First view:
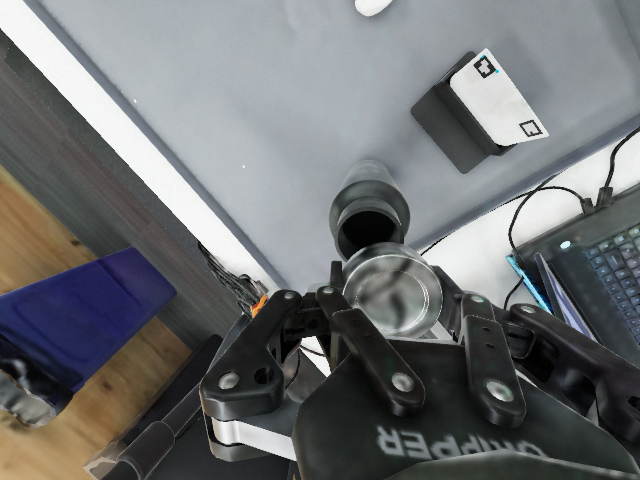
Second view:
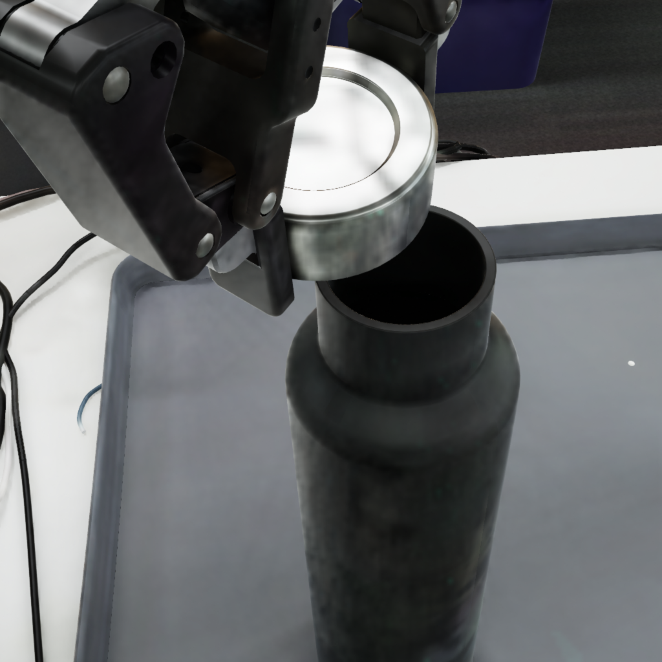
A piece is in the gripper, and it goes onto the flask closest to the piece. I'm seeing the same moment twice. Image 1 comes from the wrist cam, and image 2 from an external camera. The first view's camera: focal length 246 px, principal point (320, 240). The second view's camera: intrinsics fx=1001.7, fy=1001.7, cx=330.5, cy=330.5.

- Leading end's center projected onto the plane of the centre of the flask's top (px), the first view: (382, 265)
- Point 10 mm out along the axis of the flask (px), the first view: (368, 246)
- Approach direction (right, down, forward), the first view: [0.17, -0.37, 0.91]
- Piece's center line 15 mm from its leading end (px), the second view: (316, 148)

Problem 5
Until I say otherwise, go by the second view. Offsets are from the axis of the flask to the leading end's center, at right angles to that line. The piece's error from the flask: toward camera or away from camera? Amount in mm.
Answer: Away from camera, 1 mm.
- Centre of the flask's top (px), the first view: (368, 240)
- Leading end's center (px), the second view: (317, 190)
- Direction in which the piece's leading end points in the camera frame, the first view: [0.08, -0.29, 0.96]
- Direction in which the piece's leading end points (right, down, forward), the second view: [0.01, 0.54, 0.84]
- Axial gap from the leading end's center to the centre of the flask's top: 26 mm
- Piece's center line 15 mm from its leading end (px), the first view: (389, 296)

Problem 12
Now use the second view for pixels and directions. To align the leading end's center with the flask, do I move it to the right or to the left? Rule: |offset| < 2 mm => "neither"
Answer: Right

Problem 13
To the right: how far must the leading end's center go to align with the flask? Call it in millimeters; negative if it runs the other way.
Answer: 22

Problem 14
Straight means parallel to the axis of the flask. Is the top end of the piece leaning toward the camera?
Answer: Yes
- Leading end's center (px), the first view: (384, 284)
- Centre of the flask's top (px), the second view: (404, 263)
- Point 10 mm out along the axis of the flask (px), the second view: (405, 236)

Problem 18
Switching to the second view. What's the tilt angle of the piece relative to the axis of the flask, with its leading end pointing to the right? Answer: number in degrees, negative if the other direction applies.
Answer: -2
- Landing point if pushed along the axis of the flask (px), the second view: (322, 261)

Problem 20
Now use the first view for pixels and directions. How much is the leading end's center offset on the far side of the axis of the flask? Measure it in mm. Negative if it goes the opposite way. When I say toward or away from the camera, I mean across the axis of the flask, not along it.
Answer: 21

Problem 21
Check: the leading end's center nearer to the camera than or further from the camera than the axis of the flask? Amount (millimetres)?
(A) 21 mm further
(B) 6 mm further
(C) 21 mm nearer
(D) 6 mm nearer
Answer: A

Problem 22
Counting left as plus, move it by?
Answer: 9 mm

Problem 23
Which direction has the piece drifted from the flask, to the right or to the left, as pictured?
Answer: It has drifted to the right.
